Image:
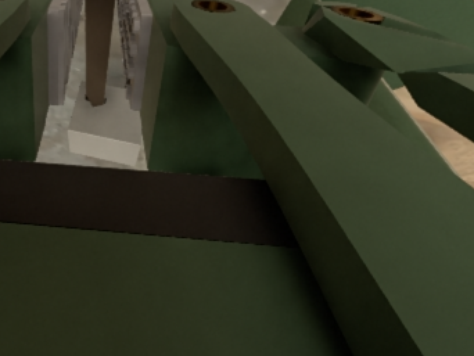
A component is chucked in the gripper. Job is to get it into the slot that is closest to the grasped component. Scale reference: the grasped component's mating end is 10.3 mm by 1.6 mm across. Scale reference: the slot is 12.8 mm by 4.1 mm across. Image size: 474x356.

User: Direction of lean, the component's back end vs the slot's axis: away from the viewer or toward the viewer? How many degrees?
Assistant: 9° away

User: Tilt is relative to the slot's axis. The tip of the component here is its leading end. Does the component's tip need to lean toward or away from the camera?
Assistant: It needs to lean away from the camera.

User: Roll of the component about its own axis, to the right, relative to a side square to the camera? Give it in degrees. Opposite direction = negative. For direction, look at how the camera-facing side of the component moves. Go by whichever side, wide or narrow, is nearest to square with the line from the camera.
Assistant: -10

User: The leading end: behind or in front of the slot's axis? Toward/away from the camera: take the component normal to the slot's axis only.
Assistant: In front

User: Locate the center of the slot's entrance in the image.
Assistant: (95, 98)

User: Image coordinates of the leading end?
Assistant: (94, 106)

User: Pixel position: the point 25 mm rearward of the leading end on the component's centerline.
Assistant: (95, 75)

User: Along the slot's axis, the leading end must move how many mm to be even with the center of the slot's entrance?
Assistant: 4.2 mm

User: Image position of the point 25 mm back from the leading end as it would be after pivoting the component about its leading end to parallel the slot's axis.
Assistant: (94, 81)

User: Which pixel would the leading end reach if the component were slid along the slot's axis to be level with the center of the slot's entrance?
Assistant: (94, 110)
